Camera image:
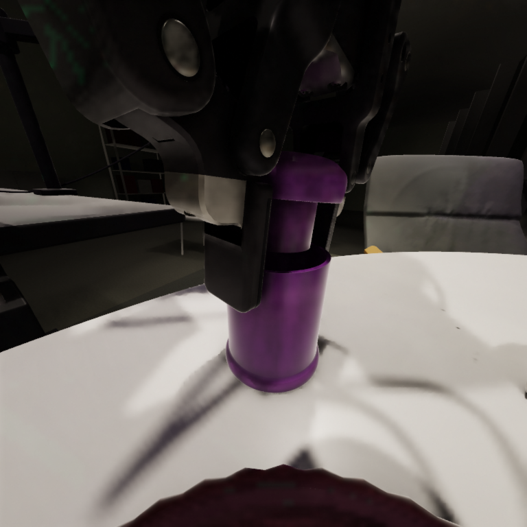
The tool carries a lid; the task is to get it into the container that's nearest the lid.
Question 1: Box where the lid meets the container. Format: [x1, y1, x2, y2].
[200, 140, 370, 310]
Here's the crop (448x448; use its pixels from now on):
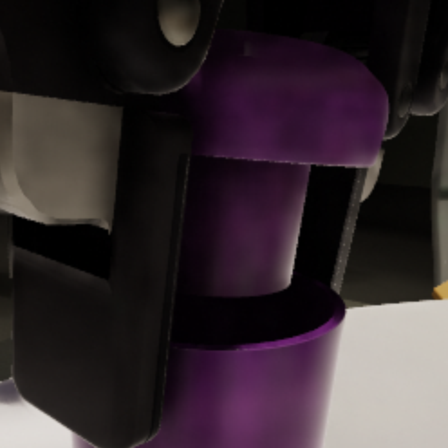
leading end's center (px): (196, 268)
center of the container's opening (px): (202, 291)
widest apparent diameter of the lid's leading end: 188 px
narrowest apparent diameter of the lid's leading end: 46 px
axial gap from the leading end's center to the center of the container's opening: 3.1 mm
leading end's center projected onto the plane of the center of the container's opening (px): (195, 287)
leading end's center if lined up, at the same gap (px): (203, 272)
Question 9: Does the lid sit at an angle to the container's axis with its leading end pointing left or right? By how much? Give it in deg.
left, 4 deg
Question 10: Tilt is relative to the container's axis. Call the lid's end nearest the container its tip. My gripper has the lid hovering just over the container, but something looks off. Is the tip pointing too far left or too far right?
Too far left.
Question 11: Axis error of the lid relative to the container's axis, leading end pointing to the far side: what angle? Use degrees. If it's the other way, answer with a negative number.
-2
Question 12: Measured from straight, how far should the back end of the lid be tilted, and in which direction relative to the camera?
2°, toward the camera
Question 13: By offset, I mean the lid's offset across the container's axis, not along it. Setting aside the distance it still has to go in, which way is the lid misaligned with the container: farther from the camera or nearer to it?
Farther
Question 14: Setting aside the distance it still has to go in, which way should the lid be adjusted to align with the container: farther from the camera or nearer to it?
Nearer
